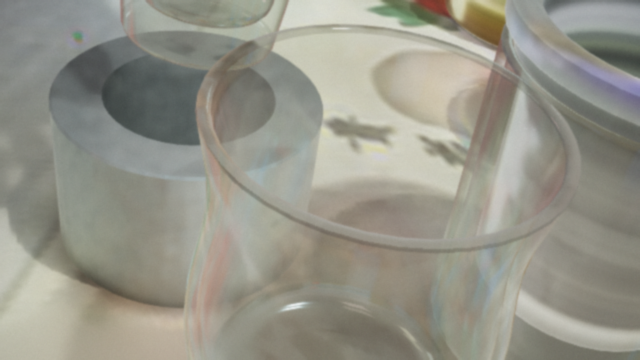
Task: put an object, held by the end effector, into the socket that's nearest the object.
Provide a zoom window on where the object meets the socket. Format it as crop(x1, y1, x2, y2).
crop(30, 0, 380, 350)
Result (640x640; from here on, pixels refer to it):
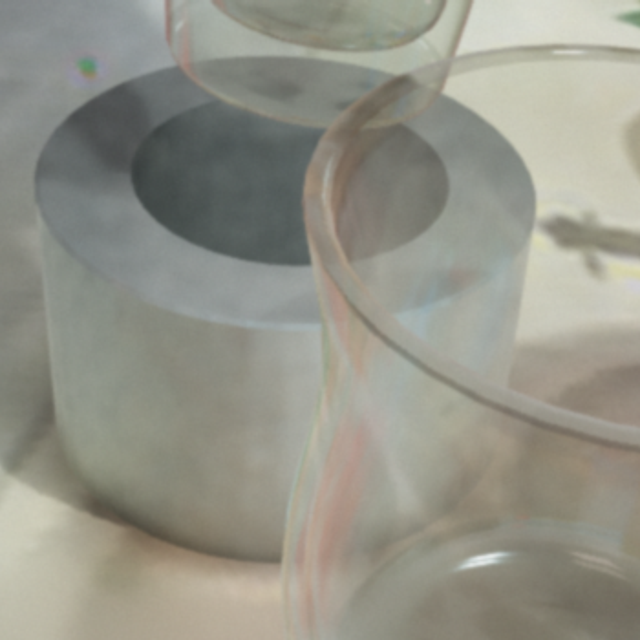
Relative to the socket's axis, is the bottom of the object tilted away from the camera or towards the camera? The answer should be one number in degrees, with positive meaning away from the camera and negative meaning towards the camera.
-1
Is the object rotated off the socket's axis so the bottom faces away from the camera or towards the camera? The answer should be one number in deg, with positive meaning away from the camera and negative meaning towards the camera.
-1
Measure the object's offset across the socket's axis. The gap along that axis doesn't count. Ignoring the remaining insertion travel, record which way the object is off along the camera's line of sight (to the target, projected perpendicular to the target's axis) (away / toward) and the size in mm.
Away, 2 mm
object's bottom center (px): (307, 61)
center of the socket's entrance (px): (293, 172)
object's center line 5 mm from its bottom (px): (312, 28)
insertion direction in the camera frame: [-0.13, 0.78, 0.61]
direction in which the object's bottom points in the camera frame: [-0.23, 0.78, 0.58]
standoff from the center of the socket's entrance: 17 mm
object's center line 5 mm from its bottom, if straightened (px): (308, 28)
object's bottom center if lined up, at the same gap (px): (297, 67)
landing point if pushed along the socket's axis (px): (302, 166)
